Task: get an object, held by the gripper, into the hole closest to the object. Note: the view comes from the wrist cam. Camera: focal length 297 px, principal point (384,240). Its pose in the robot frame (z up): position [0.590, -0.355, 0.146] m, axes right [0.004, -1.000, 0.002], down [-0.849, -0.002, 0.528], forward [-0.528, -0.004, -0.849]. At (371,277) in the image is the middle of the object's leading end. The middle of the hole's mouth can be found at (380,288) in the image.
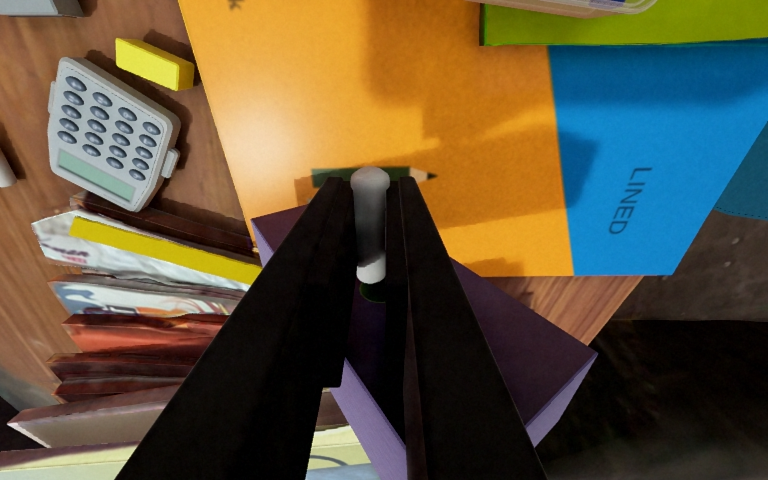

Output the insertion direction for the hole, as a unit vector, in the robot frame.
[-1.00, 0.00, 0.00]
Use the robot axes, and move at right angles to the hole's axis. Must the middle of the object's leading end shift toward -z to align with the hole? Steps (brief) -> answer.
Move to the right ≈ 2.7 mm, along [0.00, -1.00, -0.03]
Move away from the viewer ≈ -1.5 mm, along [0.00, 0.03, -1.00]
z: 2.7 × -0.03 + -1.5 × -1.0 = 1.4 mm
Final answer: No
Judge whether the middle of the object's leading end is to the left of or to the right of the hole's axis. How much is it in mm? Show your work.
Leading end at (371,277), hole at (380,288)
Gap along the axis ≈ 2.8 mm
Pushed straight in, it lands at (371,284)
Its miss has a component of 9.2 px to the left
Scale that way ≈ 3.43 px/mm
Offset = 9.2 / 3.43 = 2.7 mm
Final answer: Left, 2.7 mm
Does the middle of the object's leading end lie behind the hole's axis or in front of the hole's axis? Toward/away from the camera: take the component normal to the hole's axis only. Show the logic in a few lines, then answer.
Leading end at (371,277), hole at (380,288)
Gap along the axis ≈ 2.8 mm
Pushed straight in, it lands at (371,284)
Its miss has a component of 3.4 px away from the viewer
Scale that way ≈ 2.27 px/mm
Offset = 3.4 / 2.27 = 1.5 mm
Final answer: Behind
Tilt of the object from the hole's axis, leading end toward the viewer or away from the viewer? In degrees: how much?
Away, 1 degree
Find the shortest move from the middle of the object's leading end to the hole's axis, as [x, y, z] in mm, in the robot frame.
[0.0, -2.7, 1.4]
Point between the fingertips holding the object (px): (371,219)
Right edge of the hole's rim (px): (400,287)
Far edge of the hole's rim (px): (380,275)
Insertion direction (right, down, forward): [0.00, 0.85, 0.53]
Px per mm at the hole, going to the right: 3.5
